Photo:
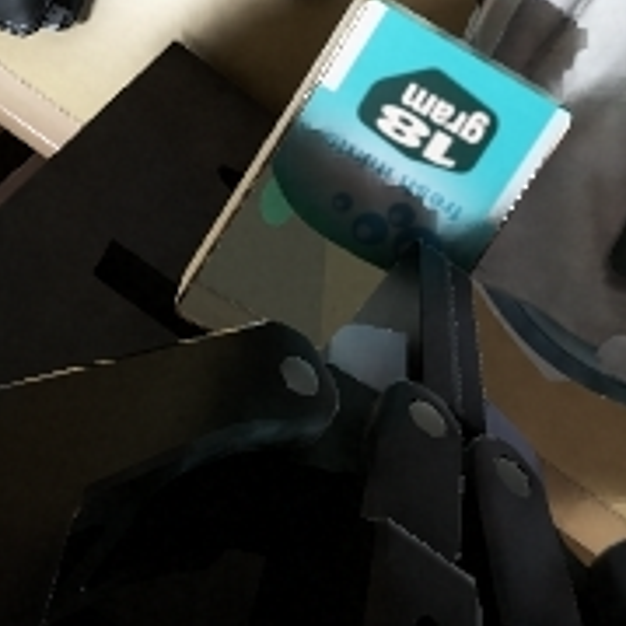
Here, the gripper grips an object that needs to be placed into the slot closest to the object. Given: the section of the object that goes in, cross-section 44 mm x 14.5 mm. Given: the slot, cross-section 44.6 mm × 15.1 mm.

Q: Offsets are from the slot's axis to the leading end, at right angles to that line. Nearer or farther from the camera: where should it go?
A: farther
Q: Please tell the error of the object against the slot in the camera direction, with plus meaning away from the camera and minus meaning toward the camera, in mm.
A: -5.1 mm
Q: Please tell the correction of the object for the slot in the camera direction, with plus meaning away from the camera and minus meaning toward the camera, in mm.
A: +5.1 mm
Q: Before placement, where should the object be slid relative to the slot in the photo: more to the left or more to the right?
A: It should be slid more to the left.
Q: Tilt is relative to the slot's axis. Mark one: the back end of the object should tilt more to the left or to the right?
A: right
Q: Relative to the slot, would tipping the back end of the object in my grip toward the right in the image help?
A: Yes
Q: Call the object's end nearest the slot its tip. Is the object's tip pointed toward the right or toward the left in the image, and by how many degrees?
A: Toward the right, 7°
